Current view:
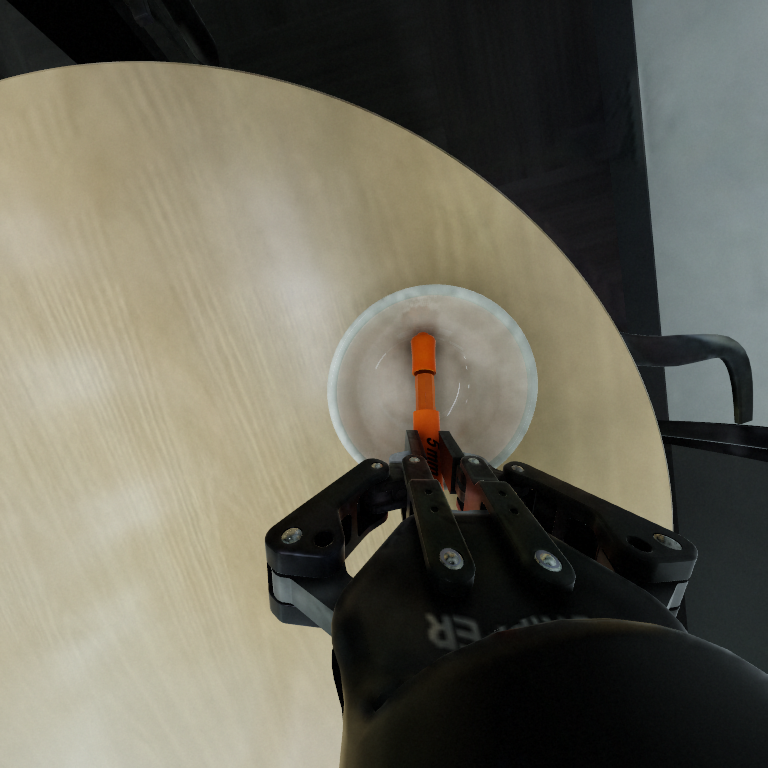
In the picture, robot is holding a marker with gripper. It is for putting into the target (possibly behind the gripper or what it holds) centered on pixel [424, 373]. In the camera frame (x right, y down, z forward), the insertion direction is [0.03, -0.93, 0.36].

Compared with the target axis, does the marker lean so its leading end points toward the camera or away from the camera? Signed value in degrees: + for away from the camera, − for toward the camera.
0
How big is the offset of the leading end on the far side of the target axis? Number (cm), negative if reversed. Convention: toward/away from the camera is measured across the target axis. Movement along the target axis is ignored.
-0.01
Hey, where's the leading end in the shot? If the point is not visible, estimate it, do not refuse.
[424, 376]
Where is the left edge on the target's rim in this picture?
[413, 373]
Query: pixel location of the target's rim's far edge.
[424, 377]
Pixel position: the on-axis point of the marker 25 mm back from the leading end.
[425, 409]
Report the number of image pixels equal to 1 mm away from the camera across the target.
0.5
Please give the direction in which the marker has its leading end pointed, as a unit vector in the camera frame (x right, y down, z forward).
[0.03, -0.93, 0.36]
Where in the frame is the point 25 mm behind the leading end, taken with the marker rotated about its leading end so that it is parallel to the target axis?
[425, 409]
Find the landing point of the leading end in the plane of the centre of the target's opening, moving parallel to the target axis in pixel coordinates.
[424, 373]
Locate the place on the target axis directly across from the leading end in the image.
[424, 376]
